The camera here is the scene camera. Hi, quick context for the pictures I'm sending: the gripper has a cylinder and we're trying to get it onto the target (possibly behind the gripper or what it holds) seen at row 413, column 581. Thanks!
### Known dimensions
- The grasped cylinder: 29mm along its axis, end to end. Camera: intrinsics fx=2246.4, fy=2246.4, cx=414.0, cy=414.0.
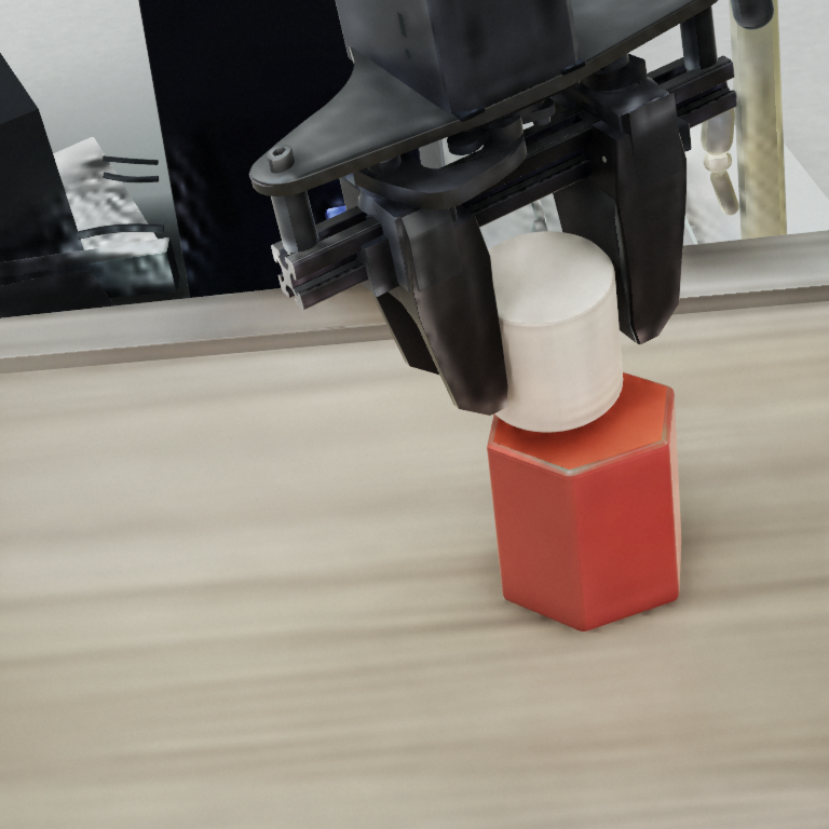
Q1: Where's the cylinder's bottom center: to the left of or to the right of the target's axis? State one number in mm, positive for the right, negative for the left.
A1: -5
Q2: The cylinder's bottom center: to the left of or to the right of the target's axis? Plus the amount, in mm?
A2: 5 mm left
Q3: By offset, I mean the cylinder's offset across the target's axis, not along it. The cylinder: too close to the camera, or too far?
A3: Too far
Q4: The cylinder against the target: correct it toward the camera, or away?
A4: toward the camera
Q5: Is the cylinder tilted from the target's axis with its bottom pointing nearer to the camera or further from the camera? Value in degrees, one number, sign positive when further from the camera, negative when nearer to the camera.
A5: +11
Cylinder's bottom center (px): [552, 385]
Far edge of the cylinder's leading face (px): [549, 339]
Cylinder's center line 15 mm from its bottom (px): [547, 330]
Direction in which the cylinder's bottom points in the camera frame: [0.12, 0.73, 0.67]
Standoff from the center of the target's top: 5 mm
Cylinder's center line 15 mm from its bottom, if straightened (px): [547, 322]
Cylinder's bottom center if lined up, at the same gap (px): [579, 391]
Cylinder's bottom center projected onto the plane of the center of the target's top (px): [555, 408]
